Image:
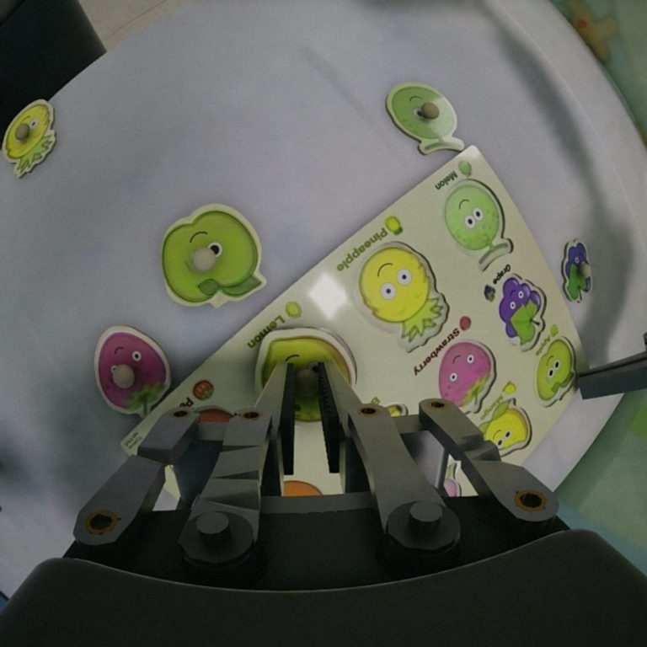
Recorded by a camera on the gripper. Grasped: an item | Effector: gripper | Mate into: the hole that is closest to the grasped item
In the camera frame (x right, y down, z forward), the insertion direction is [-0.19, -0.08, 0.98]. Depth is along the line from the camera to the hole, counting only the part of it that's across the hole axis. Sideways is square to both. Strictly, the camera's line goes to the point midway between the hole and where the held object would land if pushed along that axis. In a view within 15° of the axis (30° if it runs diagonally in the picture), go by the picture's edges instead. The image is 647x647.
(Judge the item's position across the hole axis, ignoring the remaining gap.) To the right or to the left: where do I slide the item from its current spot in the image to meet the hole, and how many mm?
To the right, 3.6 mm
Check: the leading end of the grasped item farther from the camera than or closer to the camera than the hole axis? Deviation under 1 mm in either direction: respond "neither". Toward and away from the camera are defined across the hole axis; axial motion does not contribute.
Closer
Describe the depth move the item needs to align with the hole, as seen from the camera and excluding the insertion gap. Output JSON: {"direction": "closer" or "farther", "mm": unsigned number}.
{"direction": "farther", "mm": 4.3}
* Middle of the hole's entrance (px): (312, 375)
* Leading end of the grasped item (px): (305, 377)
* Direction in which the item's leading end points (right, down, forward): [-0.08, -0.11, 0.99]
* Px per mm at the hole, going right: 1.9
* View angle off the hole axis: 16°
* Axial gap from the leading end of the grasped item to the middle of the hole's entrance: 12.5 mm
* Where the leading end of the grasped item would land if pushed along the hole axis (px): (302, 372)
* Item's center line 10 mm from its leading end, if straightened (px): (308, 383)
